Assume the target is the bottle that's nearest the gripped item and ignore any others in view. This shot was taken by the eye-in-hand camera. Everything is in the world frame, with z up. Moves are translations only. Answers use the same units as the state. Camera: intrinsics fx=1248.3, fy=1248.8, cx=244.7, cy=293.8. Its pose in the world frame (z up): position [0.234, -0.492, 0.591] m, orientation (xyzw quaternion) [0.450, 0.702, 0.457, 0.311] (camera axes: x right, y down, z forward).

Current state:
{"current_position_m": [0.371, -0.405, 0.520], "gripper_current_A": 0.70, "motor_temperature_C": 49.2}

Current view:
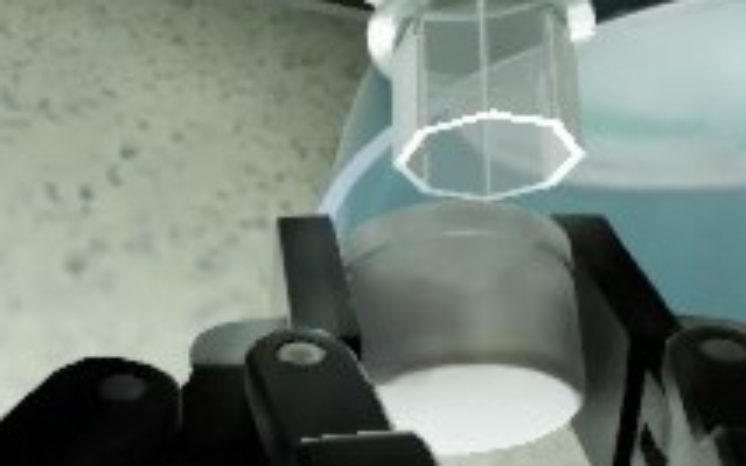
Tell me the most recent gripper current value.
0.70 A
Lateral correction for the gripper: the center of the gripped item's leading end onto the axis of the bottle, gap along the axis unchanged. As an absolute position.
[0.374, -0.396, 0.520]
